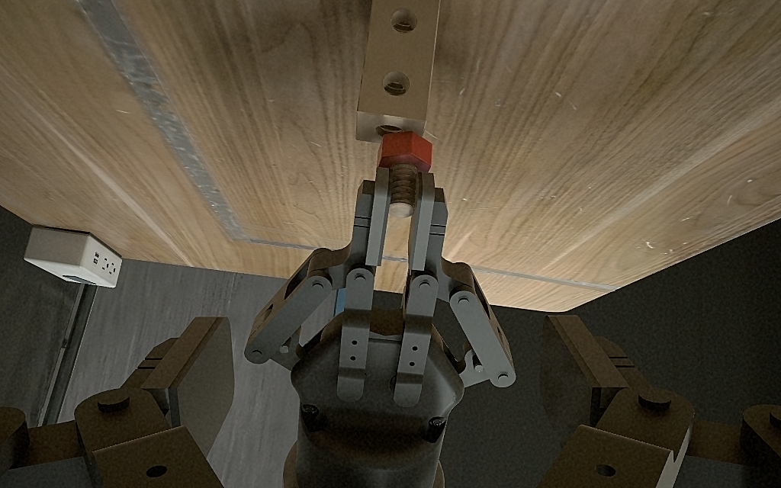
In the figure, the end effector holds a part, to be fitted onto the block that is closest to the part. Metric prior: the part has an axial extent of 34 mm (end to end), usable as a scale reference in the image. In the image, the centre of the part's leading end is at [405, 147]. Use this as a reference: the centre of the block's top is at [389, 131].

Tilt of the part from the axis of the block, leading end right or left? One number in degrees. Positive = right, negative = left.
-2
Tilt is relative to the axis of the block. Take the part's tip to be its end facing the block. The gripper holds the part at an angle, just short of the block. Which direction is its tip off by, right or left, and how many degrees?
Left, 2 degrees
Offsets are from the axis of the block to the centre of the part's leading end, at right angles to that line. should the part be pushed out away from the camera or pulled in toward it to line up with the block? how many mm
pulled in toward the camera, 4.9 mm
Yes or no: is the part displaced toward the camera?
No
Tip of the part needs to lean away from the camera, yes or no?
No
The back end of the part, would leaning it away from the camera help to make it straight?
Yes
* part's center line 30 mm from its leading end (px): [400, 204]
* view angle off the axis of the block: 66°
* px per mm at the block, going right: 2.3
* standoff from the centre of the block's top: 4.2 mm
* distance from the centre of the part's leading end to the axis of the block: 9.0 mm
